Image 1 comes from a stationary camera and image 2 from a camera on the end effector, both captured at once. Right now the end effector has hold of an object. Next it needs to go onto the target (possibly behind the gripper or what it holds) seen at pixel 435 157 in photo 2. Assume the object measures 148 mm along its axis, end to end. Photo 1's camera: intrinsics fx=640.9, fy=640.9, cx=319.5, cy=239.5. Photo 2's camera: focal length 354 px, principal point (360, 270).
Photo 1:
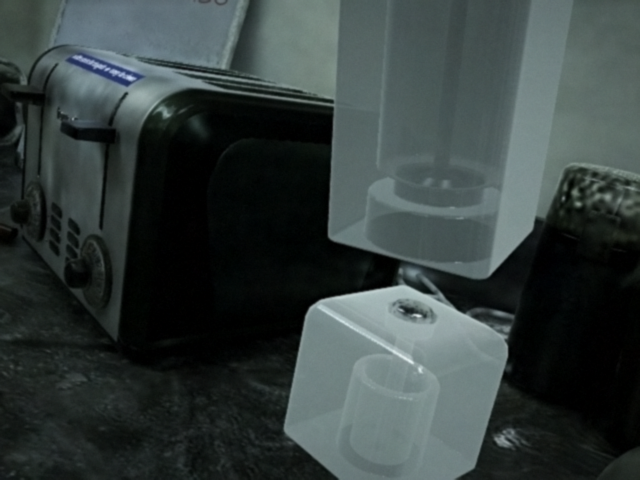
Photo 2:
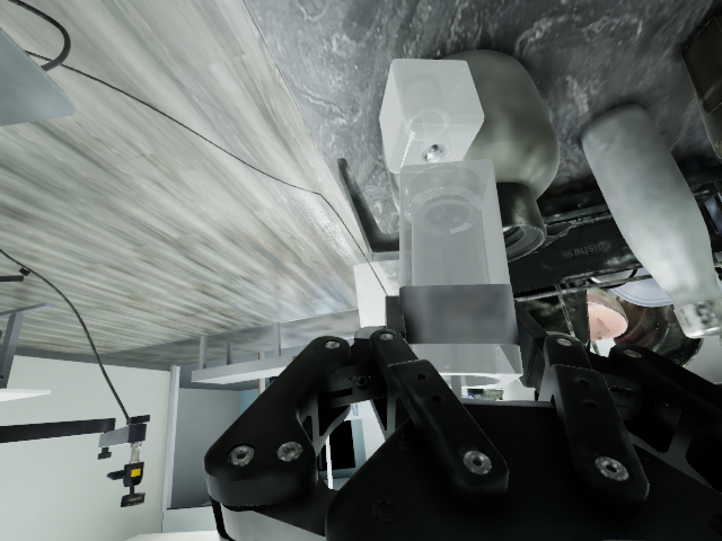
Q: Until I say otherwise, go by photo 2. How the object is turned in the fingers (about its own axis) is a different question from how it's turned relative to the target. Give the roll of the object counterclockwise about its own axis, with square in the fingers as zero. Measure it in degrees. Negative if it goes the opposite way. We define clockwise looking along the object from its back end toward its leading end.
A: 7

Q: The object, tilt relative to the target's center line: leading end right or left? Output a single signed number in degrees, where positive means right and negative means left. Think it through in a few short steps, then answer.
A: Leading end at (443, 190)
50 mm back along its center line: (448, 269)
If it were straight, that would be at (463, 271)
The difference has a component of 13.6 px left
At about 2.02 px/mm, that's 13.6 / 2.02 = 6.7 mm
Its back end leans asin(6.7 / 50) = 8° that way, so its leading end points right
Final answer: 8

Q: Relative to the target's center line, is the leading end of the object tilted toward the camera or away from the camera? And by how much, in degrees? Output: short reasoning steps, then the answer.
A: If it were straight, the object would be seen about 58° from end-on
It's seen about 53° from end-on
Its back end leans 58 - 53 = 5° toward the camera, so its leading end points away from the camera
Final answer: Away, 5°

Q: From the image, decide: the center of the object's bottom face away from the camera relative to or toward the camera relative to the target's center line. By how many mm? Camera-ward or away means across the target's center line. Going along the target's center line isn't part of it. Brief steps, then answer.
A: Photo 2: leading end at (443, 190), target at (435, 157)
Photo 1: leading end at (433, 234), target at (414, 303)
Let g be the gap along the axis, d the offset away from photo 2's camera, and s the offset to the right in photo 2
s ≈ -0.4 mm
In photo 2 it looks 18.3 mm out along the axis: 0.8 g + 0.6 d = 18.3
In photo 1 it looks 0.5 mm across the axis (right is positive): 0.99 d + 0.14 s = 0.5
Solving: g = 22.5 mm, d = 0.6 mm
Final answer: Away, 0.6 mm
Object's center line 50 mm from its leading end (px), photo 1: (453, 59)
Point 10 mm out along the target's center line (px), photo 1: (422, 273)
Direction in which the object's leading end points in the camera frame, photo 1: [-0.04, 0.93, 0.37]
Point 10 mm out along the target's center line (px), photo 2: (439, 171)
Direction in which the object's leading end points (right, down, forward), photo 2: [0.04, -0.91, 0.42]
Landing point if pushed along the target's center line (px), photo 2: (435, 158)
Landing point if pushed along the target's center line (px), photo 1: (416, 304)
